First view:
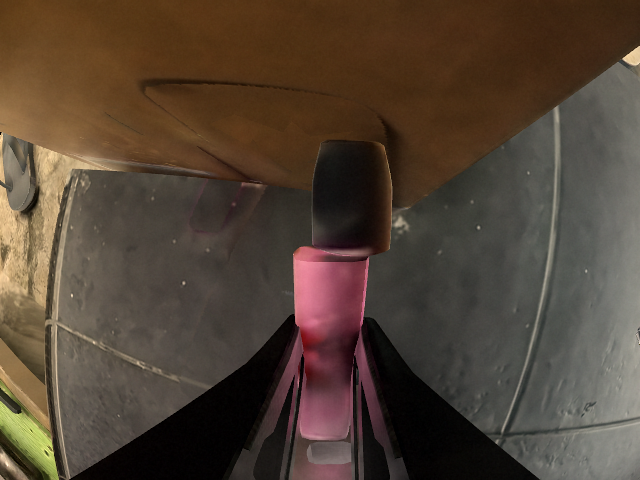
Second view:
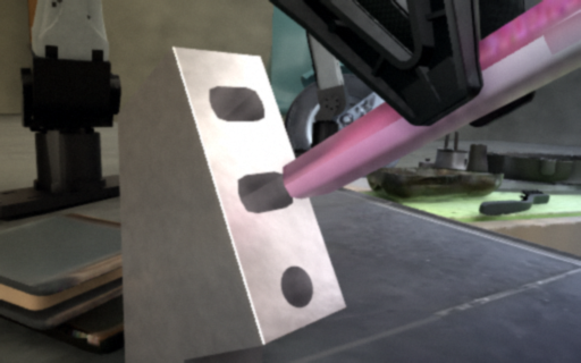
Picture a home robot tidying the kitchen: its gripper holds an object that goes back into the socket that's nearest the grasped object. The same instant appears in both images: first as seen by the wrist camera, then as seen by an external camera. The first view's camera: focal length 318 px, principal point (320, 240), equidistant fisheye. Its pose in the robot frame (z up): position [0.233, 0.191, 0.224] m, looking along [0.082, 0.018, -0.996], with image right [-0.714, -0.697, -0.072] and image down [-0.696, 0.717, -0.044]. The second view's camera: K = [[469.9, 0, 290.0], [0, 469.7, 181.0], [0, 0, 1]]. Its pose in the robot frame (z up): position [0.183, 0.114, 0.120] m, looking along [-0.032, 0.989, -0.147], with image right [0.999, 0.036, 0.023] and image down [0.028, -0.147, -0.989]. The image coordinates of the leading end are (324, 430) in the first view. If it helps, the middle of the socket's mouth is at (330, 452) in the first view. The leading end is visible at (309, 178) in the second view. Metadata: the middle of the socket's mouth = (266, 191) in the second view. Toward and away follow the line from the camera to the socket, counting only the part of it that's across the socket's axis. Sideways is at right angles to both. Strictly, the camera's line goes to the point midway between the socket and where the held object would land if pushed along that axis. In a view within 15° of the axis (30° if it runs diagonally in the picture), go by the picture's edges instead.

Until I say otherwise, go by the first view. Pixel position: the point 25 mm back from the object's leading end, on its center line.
(325, 396)
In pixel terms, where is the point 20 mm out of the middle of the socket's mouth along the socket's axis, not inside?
(328, 432)
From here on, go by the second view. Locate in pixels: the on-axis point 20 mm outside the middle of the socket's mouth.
(307, 168)
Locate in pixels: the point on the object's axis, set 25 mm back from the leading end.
(370, 145)
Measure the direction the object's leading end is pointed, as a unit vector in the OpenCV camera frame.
[-0.58, 0.33, 0.75]
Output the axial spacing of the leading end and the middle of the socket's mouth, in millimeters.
17.7
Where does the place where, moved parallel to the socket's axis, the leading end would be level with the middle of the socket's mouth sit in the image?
(273, 198)
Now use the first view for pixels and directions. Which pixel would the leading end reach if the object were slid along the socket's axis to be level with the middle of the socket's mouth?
(326, 448)
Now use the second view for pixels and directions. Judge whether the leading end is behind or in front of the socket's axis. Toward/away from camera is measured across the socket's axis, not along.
Behind
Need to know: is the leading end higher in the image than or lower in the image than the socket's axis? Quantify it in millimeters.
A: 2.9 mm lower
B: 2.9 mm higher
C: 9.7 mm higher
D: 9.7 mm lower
A
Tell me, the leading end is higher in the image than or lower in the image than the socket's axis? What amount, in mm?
2.9 mm lower
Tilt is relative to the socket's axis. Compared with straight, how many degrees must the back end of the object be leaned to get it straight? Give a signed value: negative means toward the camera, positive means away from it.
+4.0°
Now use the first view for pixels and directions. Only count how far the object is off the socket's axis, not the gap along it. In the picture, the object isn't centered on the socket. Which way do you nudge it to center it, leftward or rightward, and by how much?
Rightward, 1.7 mm
